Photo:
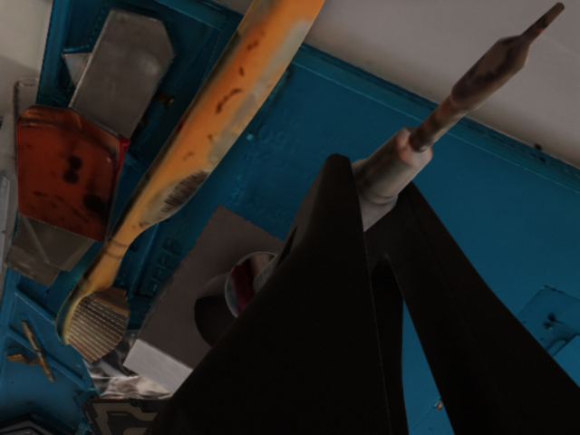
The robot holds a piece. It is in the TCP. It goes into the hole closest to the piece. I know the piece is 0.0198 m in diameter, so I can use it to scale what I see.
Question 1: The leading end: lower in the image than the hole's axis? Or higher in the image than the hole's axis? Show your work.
Leading end at (259, 293), hole at (235, 312)
Gap along the axis ≈ 5.0 mm
Pushed straight in, it lands at (255, 297)
Its miss has a component of 16.9 px up in the image
Scale that way ≈ 3.55 px/mm
Offset = 16.9 / 3.55 = 4.8 mm
Answer: higher
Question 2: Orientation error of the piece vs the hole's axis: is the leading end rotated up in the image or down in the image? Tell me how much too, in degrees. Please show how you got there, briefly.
Leading end at (259, 293)
50 mm back along its center line: (320, 234)
If it were straight, that would be at (320, 239)
The difference has a component of 4.4 px up in the image
At about 4.6 px/mm, that's 4.4 / 4.6 = 1.0 mm
Its tail end leans asin(1.0 / 50) = 1° that way, so its leading end points down in the image
Answer: 1° down
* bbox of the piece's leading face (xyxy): [223, 258, 294, 329]
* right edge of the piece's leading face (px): (294, 295)
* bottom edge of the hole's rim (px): (234, 355)
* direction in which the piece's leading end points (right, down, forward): [-0.29, 0.34, 0.89]
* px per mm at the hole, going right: 3.6
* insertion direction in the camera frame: [-0.29, 0.32, 0.90]
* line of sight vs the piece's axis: 20°
